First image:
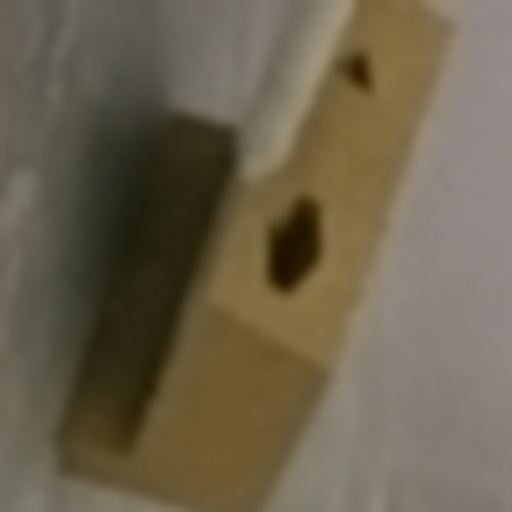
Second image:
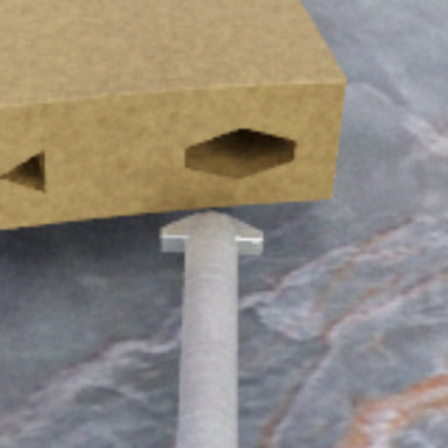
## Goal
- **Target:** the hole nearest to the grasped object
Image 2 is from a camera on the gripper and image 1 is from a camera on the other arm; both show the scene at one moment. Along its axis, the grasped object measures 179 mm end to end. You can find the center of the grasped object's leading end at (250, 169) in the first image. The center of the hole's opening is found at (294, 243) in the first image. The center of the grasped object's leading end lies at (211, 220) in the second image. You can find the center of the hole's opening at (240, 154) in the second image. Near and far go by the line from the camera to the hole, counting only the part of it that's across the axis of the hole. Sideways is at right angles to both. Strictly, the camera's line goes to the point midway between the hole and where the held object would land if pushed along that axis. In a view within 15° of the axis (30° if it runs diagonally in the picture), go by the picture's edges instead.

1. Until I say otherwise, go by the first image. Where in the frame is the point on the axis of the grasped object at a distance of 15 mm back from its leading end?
(288, 82)
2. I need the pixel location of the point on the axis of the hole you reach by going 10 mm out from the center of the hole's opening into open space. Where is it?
(315, 200)
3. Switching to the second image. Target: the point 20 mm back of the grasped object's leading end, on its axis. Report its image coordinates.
(209, 304)
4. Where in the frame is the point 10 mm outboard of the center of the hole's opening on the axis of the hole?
(256, 192)
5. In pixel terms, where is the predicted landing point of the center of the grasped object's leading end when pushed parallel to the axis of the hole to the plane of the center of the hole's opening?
(207, 208)
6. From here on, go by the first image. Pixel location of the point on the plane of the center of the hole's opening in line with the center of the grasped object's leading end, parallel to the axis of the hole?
(244, 182)
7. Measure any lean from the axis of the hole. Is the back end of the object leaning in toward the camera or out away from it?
away
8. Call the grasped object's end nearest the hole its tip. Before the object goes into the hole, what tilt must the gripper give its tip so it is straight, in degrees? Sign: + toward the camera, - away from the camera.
-12°
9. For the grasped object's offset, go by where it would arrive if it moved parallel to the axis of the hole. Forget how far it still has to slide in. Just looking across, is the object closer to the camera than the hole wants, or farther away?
farther away
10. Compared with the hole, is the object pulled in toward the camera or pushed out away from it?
Pushed out
